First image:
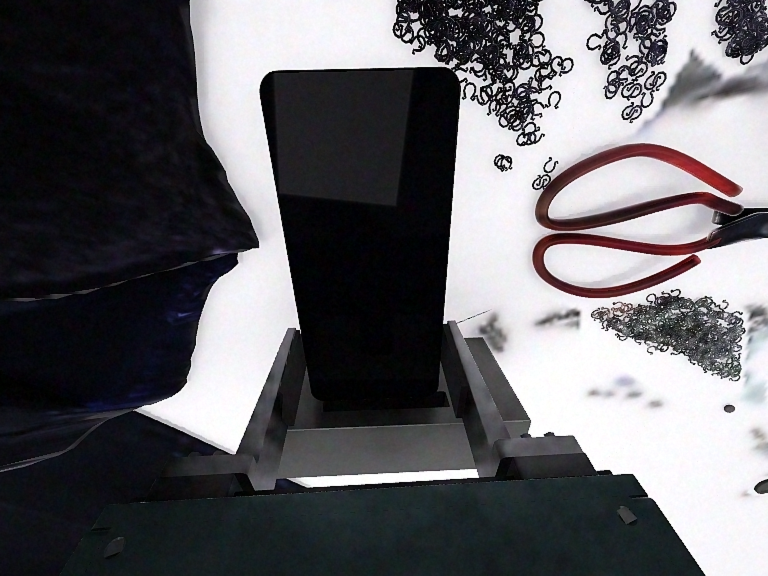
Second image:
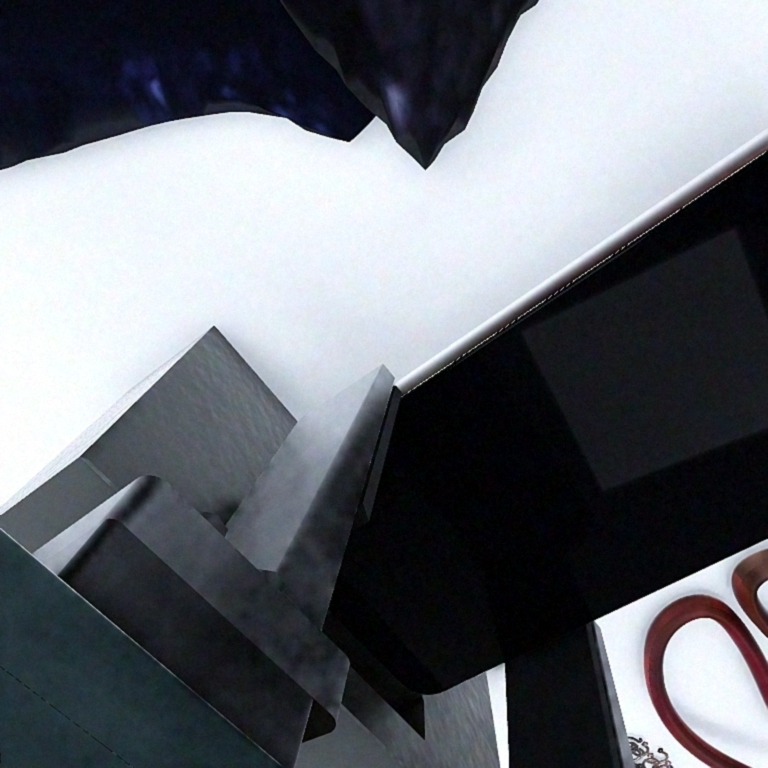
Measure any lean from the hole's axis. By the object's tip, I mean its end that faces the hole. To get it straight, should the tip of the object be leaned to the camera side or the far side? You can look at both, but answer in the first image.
Lean it 2° to the camera side.
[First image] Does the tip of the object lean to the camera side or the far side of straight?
It leans to the far side, by 2°.
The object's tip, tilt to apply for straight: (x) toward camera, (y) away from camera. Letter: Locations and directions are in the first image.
x
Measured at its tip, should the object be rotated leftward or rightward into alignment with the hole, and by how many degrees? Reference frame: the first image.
Leftward, 2°
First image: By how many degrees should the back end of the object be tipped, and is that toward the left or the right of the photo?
2°, toward the right.
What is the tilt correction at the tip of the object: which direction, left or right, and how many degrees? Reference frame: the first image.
Left, 2°
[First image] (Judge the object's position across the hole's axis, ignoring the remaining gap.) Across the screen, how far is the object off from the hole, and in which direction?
6 mm to the left
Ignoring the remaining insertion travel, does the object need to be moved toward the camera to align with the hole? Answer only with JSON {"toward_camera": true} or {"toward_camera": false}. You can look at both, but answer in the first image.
{"toward_camera": true}
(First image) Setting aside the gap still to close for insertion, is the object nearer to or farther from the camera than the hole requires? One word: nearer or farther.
farther
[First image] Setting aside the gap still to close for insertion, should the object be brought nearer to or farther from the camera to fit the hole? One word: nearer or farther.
nearer
